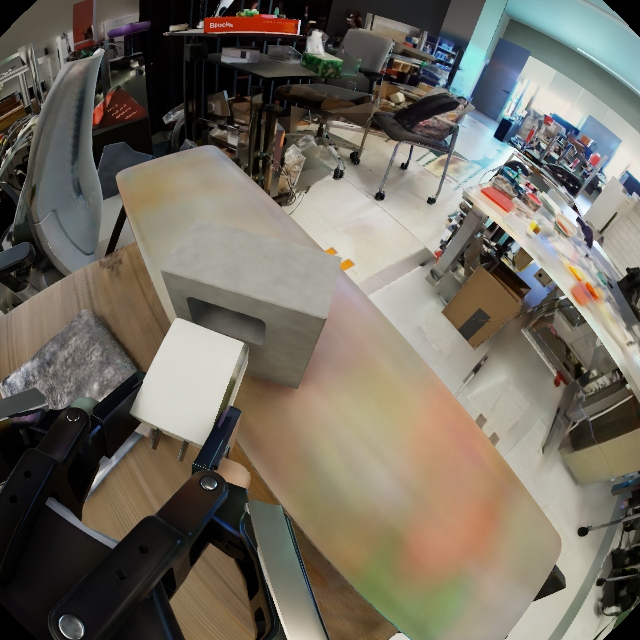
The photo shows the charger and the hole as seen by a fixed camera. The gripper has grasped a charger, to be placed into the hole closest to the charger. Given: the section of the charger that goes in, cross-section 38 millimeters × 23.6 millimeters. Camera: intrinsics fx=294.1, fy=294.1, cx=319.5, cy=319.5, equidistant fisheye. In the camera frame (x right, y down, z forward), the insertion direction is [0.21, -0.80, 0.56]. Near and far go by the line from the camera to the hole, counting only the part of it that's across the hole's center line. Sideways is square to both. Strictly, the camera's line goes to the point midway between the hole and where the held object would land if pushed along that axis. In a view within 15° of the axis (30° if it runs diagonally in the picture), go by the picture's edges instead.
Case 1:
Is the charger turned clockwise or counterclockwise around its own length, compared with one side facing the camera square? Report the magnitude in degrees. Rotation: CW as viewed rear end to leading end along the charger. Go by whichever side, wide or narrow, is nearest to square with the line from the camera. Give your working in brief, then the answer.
Across its leading end, its midline runs from (177, 328) to (249, 354)
Square to the camera, that would run from (177, 323) to (247, 358)
So it's rolled about 16° counterclockwise
Final answer: counterclockwise, 16 degrees

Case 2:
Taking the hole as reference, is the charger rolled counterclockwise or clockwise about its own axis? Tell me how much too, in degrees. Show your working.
Across its leading end, its midline runs from (177, 328) to (249, 354)
Matched to the hole, that would run from (178, 329) to (249, 353)
So it's rolled about 2° clockwise
Final answer: clockwise, 2 degrees

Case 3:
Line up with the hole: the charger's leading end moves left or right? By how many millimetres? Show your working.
Leading end at (212, 341), hole at (225, 322)
Gap along the axis ≈ 9.8 mm
Pushed straight in, it lands at (219, 324)
Its miss has a component of 4.6 px left
Scale that way ≈ 2.05 px/mm
Offset = 4.6 / 2.05 = 2.2 mm
Final answer: right, 2.2 mm

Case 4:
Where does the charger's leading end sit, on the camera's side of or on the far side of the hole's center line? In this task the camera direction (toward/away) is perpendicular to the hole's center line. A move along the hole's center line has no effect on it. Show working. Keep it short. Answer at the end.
Leading end at (212, 341), hole at (225, 322)
Gap along the axis ≈ 9.8 mm
Pushed straight in, it lands at (219, 324)
Its miss has a component of 4.5 px away from the camera
Scale that way ≈ 0.93 px/mm
Offset = 4.5 / 0.93 = 4.8 mm
Final answer: far side

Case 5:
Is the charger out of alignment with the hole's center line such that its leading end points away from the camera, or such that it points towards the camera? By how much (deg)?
away, 1 degree

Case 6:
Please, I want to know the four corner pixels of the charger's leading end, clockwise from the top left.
(173, 315), (249, 342), (248, 363), (181, 339)

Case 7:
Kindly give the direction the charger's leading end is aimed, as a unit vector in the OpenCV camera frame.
[0.22, -0.79, 0.57]

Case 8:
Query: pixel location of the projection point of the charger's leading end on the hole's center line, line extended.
(218, 339)
